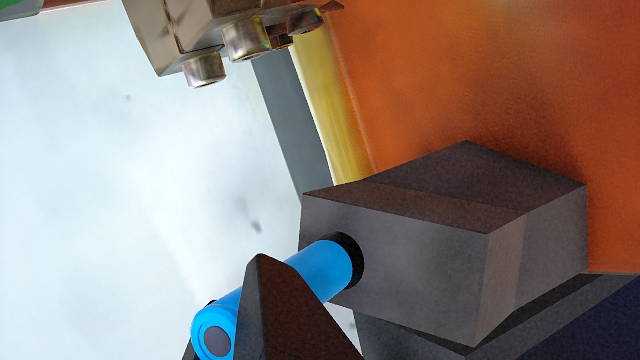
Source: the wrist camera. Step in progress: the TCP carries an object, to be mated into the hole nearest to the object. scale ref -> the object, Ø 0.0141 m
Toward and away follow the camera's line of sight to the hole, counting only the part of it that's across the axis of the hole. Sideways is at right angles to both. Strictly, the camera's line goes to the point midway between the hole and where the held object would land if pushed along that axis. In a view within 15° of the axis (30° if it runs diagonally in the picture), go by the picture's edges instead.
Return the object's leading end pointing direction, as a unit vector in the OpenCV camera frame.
[0.46, -0.20, 0.87]
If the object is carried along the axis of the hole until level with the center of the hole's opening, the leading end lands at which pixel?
(336, 262)
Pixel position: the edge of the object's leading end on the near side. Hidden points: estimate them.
(350, 255)
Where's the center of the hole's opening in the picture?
(338, 260)
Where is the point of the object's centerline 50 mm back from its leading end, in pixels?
(216, 342)
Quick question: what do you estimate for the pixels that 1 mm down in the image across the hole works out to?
3.8
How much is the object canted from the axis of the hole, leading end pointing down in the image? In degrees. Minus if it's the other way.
-6.4
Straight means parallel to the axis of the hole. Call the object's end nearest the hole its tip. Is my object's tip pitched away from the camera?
Yes.
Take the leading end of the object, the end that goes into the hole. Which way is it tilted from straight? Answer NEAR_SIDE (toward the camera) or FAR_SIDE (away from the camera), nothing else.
FAR_SIDE
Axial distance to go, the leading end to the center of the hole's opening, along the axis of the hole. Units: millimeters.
3.6 mm
